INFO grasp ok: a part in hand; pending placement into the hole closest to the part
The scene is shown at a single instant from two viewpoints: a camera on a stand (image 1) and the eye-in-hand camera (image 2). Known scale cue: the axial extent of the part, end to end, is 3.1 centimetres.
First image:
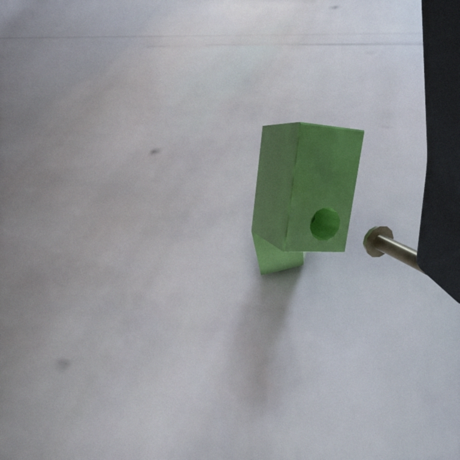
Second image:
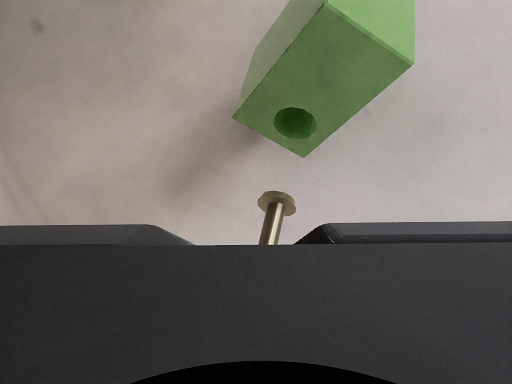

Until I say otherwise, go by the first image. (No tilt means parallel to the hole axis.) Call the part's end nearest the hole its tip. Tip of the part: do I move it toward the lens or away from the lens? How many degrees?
Away from the lens, 3°

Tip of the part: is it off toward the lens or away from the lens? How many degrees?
Toward the lens, 3°

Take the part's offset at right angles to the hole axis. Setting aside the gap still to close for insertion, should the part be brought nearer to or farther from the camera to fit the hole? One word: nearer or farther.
farther
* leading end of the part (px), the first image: [373, 238]
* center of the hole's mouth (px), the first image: [325, 224]
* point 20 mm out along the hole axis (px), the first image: [357, 236]
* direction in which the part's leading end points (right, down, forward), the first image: [-0.32, -0.31, 0.90]
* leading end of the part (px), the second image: [278, 196]
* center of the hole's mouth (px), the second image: [294, 123]
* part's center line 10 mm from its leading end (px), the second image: [271, 230]
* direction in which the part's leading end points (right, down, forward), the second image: [0.22, -0.84, 0.50]
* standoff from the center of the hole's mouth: 28.7 mm
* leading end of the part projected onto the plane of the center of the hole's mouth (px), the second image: [295, 119]
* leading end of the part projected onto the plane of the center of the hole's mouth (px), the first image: [324, 220]
